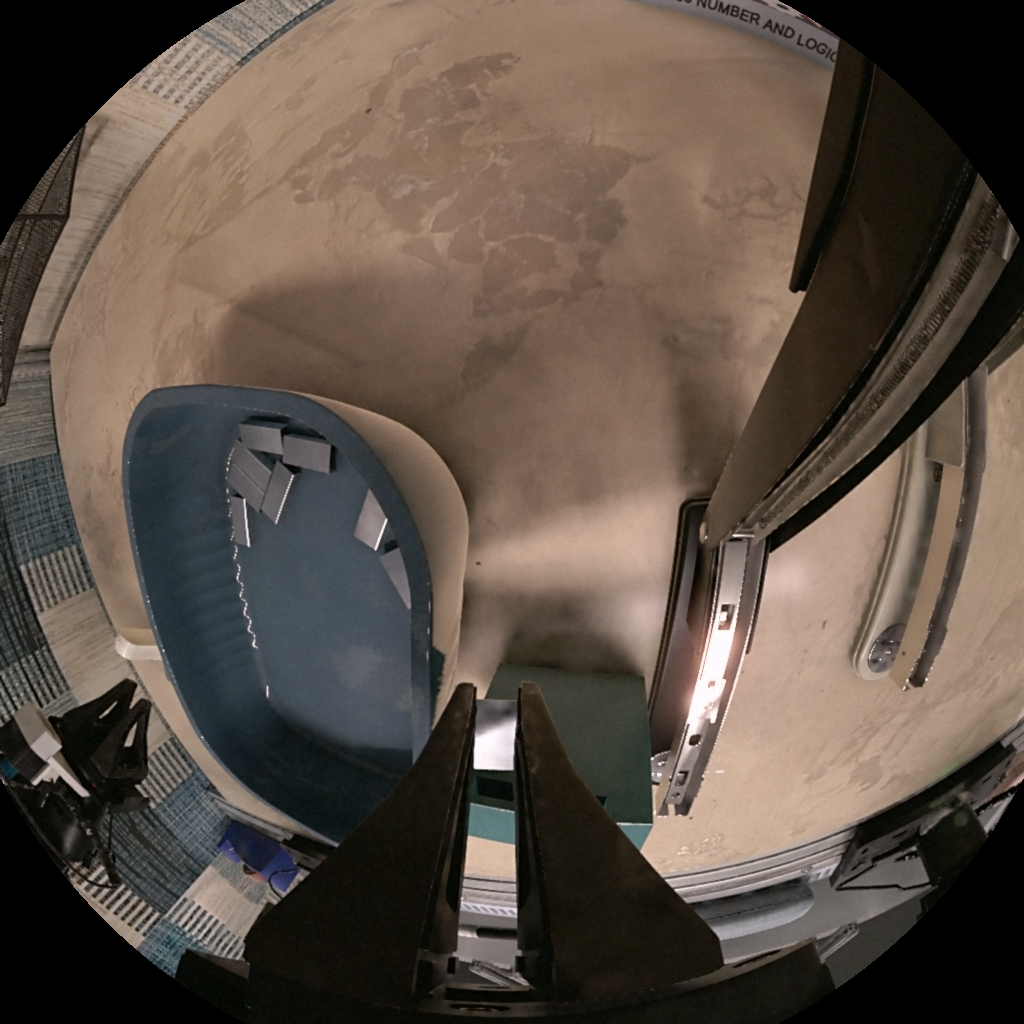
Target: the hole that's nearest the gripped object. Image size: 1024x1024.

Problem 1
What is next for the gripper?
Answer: Tilt the gripped object's back end 4° to the left and 5° toward the viewer, pivoting on its leading end. Turn it 14° clockwise, as seen from its back end. Shift the gripped object 1 mm to the left. Then slide it straight in.
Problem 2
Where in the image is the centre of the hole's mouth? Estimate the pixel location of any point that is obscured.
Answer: (494, 788)
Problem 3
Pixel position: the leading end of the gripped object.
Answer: (495, 762)
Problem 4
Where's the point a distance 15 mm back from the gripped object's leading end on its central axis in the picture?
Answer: (496, 726)
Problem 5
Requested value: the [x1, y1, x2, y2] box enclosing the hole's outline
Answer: [469, 775, 519, 801]
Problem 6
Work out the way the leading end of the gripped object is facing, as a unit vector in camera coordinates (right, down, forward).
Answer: [-0.05, 0.98, 0.18]
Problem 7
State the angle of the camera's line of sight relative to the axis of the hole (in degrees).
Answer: 35°
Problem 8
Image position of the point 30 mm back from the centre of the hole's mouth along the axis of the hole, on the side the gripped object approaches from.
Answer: (491, 728)
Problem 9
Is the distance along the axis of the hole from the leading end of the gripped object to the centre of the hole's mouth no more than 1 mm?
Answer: no
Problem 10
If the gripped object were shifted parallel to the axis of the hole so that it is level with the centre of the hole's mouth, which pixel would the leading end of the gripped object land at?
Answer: (496, 788)
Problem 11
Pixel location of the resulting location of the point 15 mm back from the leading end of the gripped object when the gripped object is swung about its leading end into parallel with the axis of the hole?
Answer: (493, 729)
